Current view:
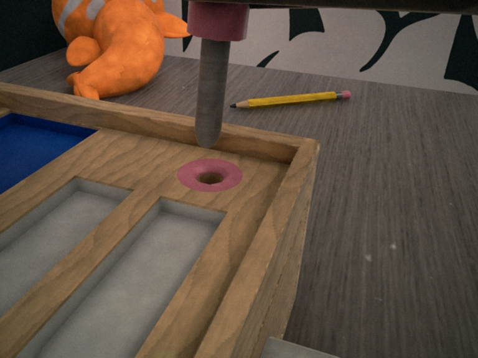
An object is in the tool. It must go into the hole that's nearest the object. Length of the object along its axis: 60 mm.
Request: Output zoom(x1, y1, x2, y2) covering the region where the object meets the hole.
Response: zoom(100, 70, 300, 270)
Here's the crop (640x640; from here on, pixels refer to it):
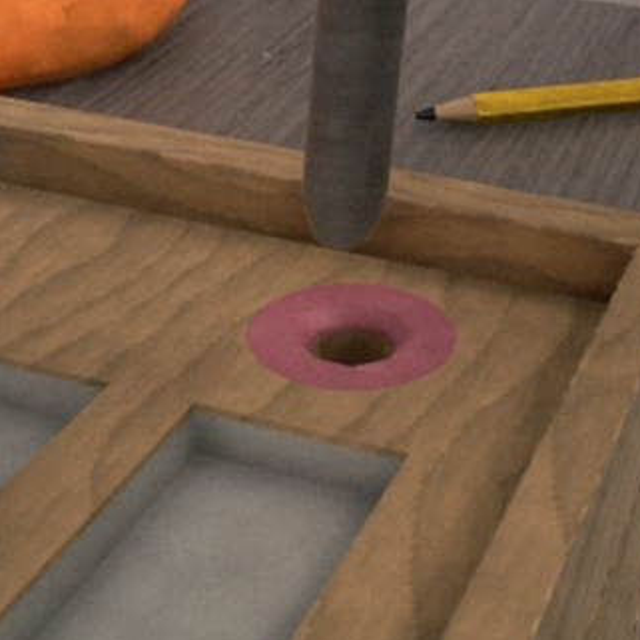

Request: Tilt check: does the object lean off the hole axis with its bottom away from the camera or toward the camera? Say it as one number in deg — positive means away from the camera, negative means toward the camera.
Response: -4.9

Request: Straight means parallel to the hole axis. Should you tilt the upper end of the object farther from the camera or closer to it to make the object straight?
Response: closer

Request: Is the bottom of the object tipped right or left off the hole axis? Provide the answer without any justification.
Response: Left

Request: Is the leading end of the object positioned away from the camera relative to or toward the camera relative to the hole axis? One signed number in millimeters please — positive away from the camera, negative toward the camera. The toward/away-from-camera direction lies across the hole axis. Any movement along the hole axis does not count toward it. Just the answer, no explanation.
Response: -7

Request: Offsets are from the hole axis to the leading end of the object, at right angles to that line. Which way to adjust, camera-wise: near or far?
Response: Far.
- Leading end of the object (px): (340, 239)
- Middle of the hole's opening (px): (351, 333)
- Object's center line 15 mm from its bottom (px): (354, 85)
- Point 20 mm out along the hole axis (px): (354, 157)
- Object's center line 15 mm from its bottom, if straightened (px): (341, 89)
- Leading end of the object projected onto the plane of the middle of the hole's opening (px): (339, 370)
